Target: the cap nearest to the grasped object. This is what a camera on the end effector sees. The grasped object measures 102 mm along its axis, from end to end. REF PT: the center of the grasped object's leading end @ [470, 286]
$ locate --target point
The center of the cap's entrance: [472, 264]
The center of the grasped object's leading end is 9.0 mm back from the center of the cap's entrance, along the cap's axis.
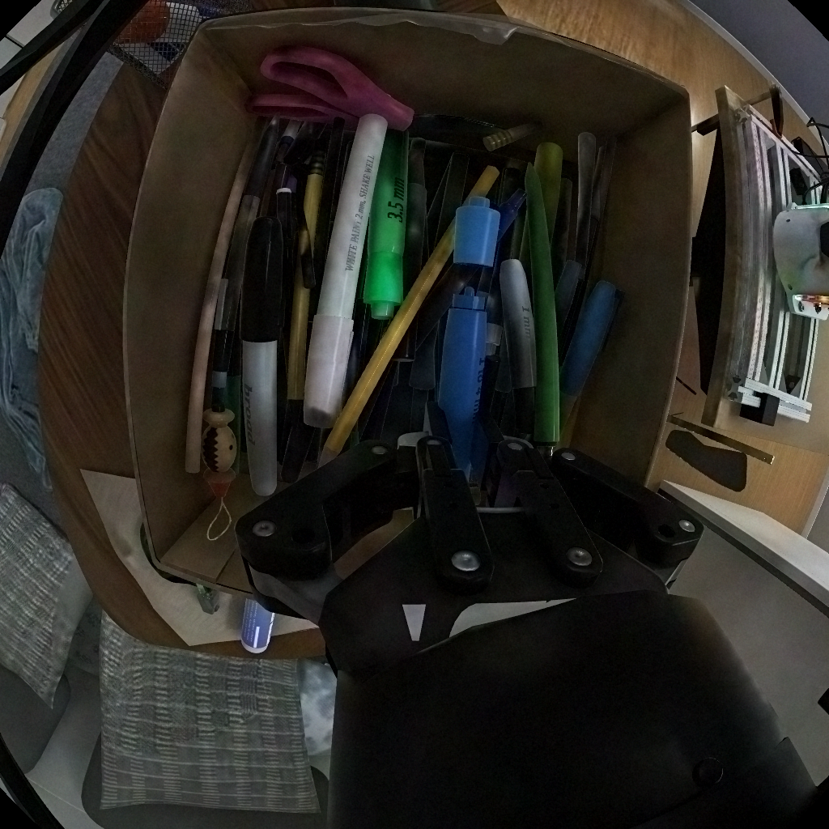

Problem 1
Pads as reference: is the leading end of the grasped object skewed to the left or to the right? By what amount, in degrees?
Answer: left, 0.1°
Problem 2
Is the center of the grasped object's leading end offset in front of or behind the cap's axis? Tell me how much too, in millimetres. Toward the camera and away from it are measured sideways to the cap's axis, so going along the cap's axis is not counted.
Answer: Can't tell exactly from this view: somewhere between 3.0 mm in front and 23.0 mm behind. A closer look or another angle would help.
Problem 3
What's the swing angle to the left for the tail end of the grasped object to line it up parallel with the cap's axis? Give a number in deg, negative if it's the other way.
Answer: 1.2
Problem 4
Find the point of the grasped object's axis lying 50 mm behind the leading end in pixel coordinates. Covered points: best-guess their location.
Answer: [458, 404]
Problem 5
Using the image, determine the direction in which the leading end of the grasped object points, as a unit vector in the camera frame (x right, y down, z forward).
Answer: [0.07, -0.95, -0.32]
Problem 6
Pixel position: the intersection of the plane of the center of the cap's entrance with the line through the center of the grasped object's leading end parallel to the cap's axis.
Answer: [472, 264]
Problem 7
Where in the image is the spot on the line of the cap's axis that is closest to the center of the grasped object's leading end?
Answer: [470, 286]
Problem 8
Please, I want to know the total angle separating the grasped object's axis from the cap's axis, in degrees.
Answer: 1.5°
